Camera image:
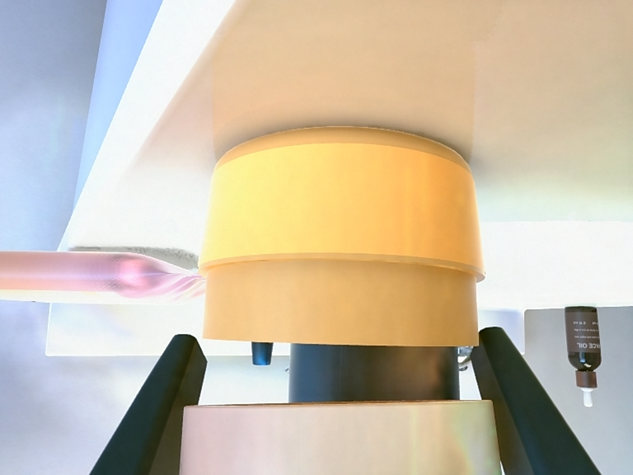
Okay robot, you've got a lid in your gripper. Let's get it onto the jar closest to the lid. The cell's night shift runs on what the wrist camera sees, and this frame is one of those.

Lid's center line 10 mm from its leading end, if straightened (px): (335, 446)
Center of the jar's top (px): (338, 341)
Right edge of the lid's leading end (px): (485, 399)
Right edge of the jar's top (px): (474, 344)
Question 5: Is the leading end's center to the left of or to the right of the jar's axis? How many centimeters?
0.02 cm left
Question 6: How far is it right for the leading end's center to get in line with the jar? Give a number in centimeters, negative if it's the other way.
0.02
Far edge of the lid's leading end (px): (337, 401)
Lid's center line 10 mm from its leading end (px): (337, 447)
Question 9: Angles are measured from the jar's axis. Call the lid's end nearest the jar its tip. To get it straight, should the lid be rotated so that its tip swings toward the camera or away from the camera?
Toward the camera
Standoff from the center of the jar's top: 1.48 cm
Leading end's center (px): (336, 402)
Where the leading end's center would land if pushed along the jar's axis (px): (337, 341)
